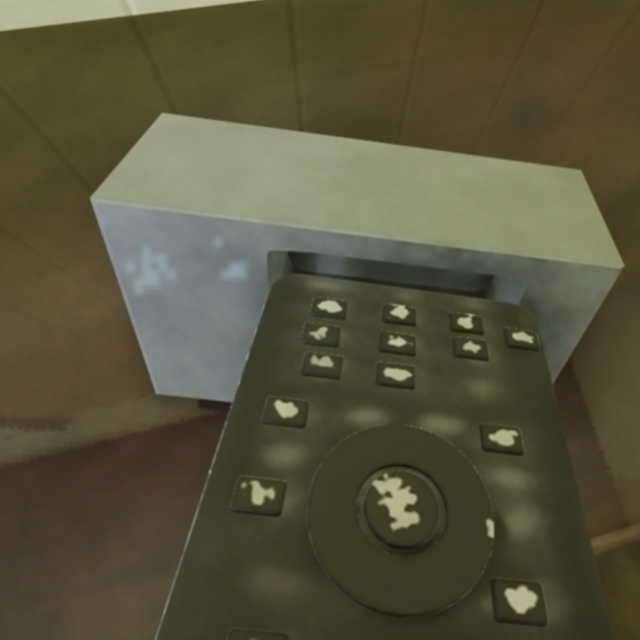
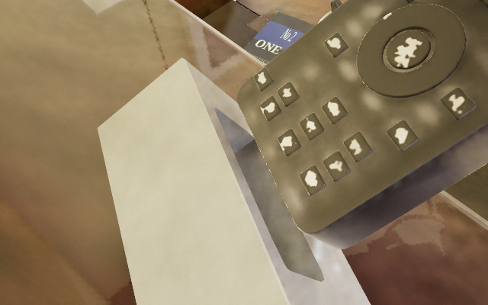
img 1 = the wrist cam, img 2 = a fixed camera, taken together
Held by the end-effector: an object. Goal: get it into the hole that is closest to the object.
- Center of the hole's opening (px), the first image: [391, 306]
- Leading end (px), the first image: [398, 322]
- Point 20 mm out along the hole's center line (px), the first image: [388, 372]
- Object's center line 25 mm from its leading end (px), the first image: [394, 415]
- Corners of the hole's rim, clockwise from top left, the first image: [266, 246], [529, 279], [496, 355], [270, 329]
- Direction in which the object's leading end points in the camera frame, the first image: [0.05, -0.67, 0.74]
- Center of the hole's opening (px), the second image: [267, 190]
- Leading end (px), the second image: [281, 170]
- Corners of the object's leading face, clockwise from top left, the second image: [232, 95], [268, 124], [335, 253], [298, 235]
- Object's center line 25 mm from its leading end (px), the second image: [349, 122]
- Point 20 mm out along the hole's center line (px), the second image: [320, 154]
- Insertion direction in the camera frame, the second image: [-0.78, 0.57, 0.26]
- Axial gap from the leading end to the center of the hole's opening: 7.4 mm
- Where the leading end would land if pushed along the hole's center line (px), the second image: [261, 184]
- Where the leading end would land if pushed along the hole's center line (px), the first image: [399, 299]
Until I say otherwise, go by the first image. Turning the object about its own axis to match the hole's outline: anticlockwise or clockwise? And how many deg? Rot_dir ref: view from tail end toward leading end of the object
0.9° anticlockwise
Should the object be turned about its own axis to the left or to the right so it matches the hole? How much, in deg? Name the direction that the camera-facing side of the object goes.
0.9° left
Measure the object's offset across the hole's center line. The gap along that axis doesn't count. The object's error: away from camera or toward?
Toward the camera.
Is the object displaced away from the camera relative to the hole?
No
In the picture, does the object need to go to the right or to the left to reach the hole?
It needs to go to the left.
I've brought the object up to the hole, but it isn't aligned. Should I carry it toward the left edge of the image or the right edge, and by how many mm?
The left edge, 1.8 mm
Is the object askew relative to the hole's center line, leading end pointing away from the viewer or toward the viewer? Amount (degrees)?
1.2° away
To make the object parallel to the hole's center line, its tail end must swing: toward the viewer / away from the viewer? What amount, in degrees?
1.2° away
